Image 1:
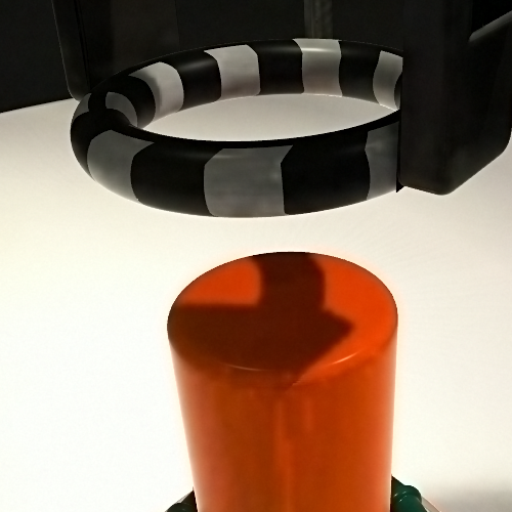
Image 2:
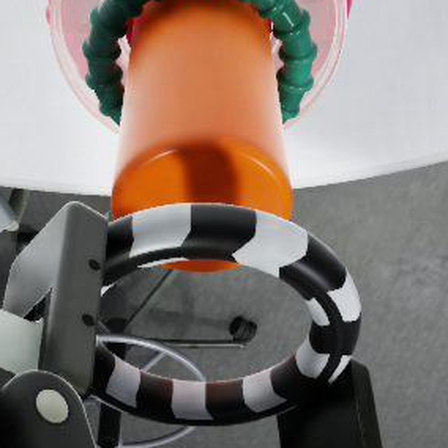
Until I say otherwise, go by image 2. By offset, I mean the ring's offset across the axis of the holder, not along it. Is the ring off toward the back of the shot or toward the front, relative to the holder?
Toward the front
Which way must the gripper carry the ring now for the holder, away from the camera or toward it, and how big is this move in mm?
Away from the camera, 2.2 mm.
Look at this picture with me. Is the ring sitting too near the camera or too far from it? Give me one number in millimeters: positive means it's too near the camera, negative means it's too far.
+2.2 mm
